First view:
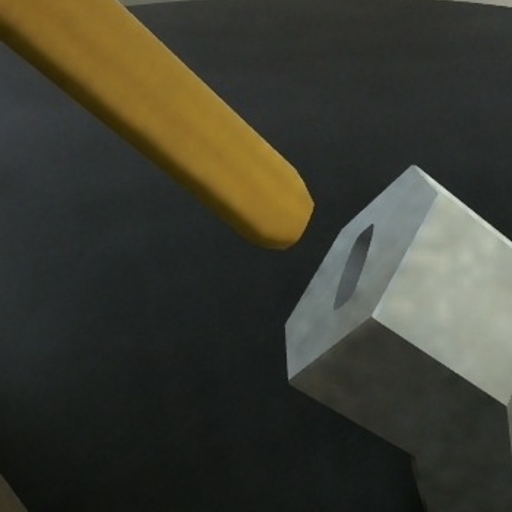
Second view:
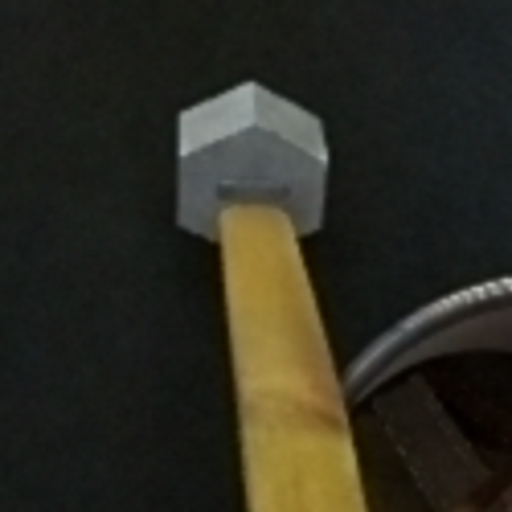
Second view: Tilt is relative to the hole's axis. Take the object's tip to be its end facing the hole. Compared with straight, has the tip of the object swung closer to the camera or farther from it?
farther
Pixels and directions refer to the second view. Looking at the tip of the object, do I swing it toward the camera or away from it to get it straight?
Toward
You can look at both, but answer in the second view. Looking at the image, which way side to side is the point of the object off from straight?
Left
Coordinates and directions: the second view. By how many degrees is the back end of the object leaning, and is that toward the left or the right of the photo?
2°, toward the right.
